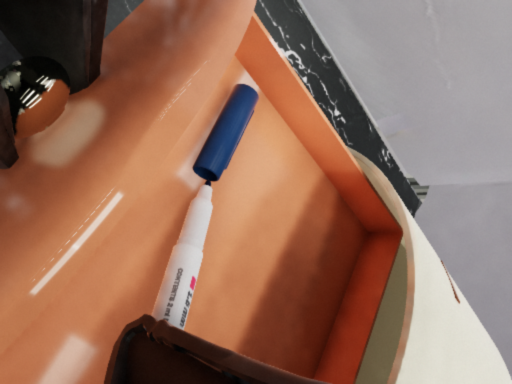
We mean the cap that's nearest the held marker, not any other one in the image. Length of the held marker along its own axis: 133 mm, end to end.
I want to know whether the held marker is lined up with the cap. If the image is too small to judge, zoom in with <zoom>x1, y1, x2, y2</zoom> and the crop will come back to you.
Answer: <zoom>130, 150, 250, 270</zoom>
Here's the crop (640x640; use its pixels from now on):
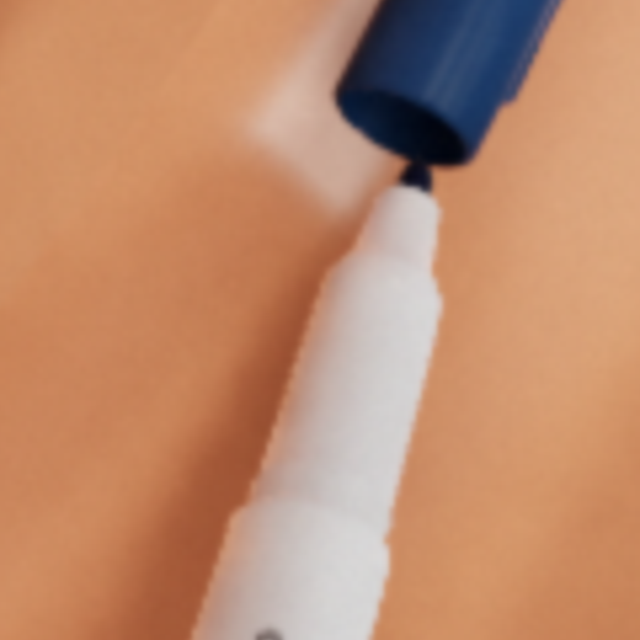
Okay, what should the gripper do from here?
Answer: Tilt the held marker's tail end 7 degrees left and 21 degrees farther from the camera, pivoting on its leading end. Move the held marker 2 mm left and 2 mm farther from the camera. Then slide it straight in.
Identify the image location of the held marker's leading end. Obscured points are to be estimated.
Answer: [420, 162]
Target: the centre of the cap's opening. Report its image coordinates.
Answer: [402, 127]
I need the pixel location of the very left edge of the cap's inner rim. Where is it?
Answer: [339, 96]
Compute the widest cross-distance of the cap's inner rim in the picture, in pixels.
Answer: 140 px
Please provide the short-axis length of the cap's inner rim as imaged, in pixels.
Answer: 55 px
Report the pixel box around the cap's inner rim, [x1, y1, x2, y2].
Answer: [339, 87, 466, 167]
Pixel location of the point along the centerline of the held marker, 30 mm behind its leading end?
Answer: [319, 509]
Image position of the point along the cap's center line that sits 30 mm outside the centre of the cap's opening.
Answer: [211, 505]
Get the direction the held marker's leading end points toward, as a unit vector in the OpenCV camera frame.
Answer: [0.13, -0.72, 0.68]
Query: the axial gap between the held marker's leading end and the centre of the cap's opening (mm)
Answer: 3 mm
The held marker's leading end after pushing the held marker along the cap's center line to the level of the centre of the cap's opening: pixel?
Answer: [436, 132]
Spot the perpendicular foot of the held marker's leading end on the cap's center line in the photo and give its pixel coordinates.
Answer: [387, 158]
